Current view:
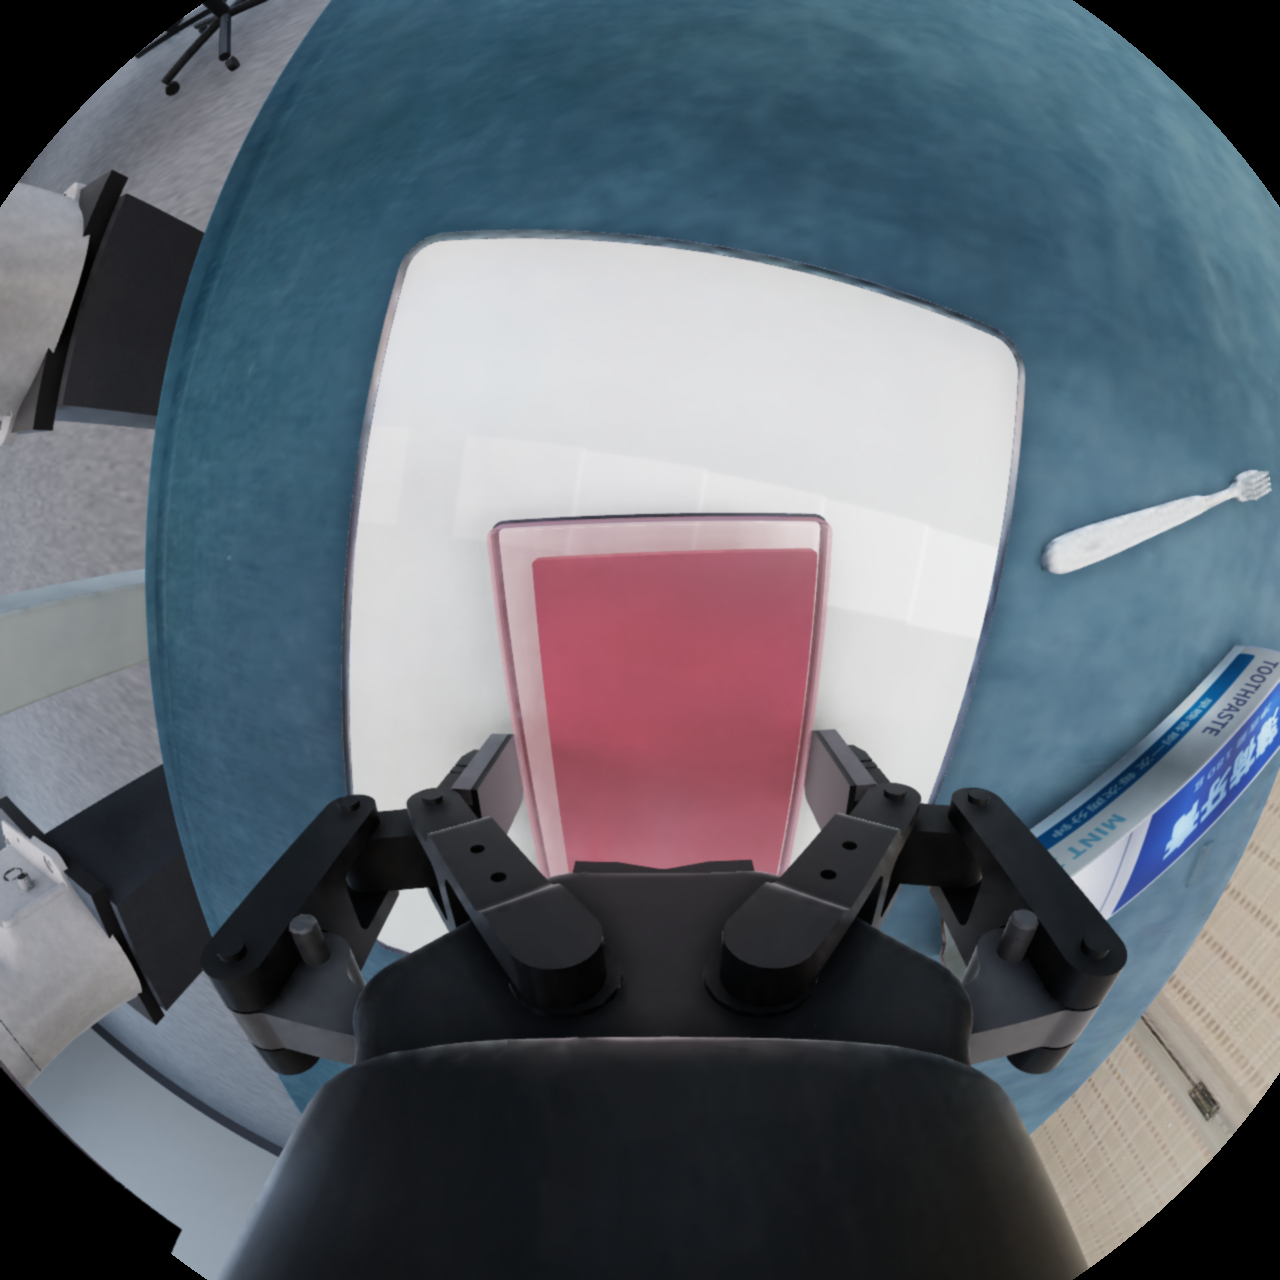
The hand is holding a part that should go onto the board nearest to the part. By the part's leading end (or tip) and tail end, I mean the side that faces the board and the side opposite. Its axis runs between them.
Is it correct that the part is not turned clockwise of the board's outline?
Yes

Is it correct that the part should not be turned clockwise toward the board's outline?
No

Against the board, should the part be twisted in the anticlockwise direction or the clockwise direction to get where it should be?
clockwise

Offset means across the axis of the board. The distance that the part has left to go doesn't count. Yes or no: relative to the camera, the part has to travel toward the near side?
Yes

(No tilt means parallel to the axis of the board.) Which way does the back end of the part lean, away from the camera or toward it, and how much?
Away from the camera, 9 degrees.

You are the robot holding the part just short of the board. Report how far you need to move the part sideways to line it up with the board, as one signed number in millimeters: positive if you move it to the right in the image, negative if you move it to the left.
-2.6 mm

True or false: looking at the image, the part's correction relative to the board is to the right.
False
